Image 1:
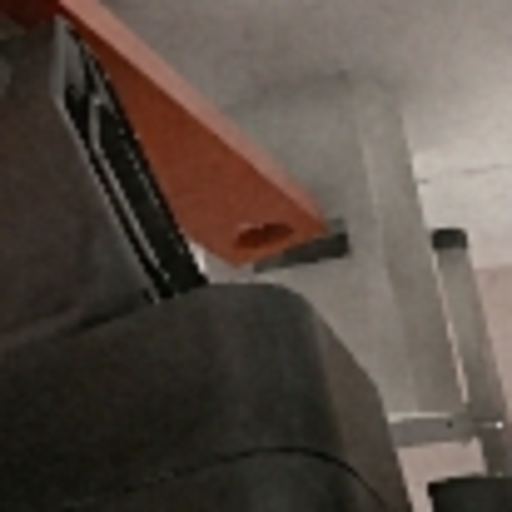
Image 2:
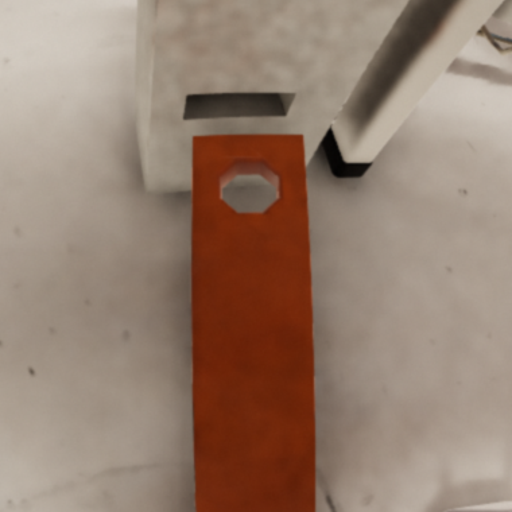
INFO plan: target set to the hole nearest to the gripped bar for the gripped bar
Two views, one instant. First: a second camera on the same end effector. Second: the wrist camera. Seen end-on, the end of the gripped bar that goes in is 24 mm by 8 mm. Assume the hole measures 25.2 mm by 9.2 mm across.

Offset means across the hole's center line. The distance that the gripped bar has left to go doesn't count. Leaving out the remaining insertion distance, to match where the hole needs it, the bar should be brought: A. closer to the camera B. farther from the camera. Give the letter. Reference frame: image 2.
A
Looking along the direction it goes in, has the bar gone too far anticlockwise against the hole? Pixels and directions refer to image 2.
Yes
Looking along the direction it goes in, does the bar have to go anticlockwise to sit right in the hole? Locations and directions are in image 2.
No
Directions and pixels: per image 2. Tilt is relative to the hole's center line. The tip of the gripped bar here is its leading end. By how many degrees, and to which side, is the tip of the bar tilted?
10.6° to the right
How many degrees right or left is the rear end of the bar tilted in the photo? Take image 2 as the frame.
10.6° left.
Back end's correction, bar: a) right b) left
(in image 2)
a
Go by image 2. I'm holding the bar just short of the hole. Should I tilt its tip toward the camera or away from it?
Away from the camera.
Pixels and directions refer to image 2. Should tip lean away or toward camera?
away
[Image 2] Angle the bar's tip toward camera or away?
away
